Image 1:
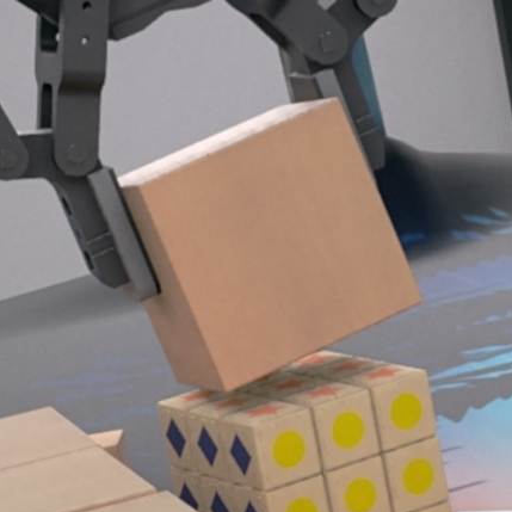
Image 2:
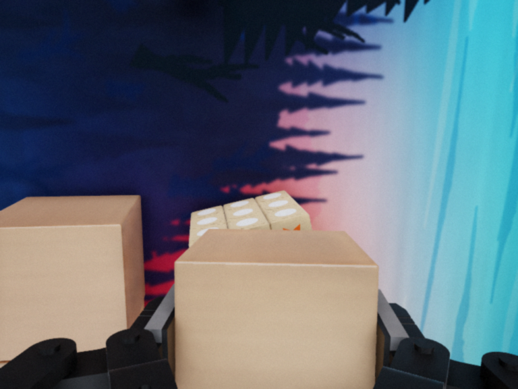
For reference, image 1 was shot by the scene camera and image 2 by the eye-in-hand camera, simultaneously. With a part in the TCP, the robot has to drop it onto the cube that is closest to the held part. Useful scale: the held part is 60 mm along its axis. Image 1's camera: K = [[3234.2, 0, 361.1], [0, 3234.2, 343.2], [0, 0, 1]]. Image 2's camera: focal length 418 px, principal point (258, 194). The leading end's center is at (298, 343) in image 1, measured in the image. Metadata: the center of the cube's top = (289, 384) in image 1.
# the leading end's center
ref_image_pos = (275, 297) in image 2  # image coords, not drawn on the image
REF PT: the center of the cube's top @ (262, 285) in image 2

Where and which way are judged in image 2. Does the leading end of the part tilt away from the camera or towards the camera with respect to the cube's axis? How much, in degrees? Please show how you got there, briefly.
Leading end at (275, 297)
50 mm back along its center line: (274, 347)
If it were straight, that would be at (303, 365)
The difference has a component of 25.0 px towards the camera
At about 2.75 px/mm, that's 25.0 / 2.75 = 9.1 mm
Its rear end leans asin(9.1 / 50) = 10° that way, so its leading end points away from the camera
=> away, 10°

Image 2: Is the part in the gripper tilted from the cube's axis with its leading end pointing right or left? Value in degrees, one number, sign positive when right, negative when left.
7

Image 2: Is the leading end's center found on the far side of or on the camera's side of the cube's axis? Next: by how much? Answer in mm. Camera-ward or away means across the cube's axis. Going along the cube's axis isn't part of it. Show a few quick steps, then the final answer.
Image 2: leading end at (275, 297), cube at (262, 285)
Image 1: leading end at (298, 343), cube at (289, 384)
Let g be the gap along the axis, d the offset away from image 2's camera, and s the offset to the right in image 2
s ≈ 3.6 mm
In image 2 it looks 6.8 mm out along the axis: 0.43 g + 0.9 d - 0.02 s = 6.8
In image 1 it looks 10.6 mm out along the axis: 0.98 g - 0.18 d + 0.13 s = 10.6
Solving: g = 10.8 mm, d = 2.5 mm
=> far side, 2.5 mm

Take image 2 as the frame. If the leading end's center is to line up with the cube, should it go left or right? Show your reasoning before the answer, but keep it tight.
Leading end at (275, 297), cube at (262, 285)
Gap along the axis ≈ 10.8 mm
Pushed straight on, it lands at (271, 286)
Its miss has a component of 7.7 px right
Scale that way ≈ 2.17 px/mm
Offset = 7.7 / 2.17 = 3.5 mm
=> left

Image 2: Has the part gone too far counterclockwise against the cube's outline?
No

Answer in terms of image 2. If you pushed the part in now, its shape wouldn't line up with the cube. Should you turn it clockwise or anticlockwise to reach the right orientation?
Turn it anticlockwise.
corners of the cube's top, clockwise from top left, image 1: (154, 401), (324, 348), (428, 367), (251, 424)
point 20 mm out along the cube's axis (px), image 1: (276, 314)
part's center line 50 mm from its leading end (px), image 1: (226, 176)
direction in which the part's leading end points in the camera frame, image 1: [0.39, 0.91, 0.14]
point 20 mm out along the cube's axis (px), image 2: (269, 304)
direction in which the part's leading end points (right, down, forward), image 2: [0.05, -0.08, 1.00]
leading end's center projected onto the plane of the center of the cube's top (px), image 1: (305, 381)

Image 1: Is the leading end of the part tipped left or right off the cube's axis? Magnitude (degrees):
right, 12°

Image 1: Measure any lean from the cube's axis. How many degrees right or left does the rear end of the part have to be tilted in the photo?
12° right.
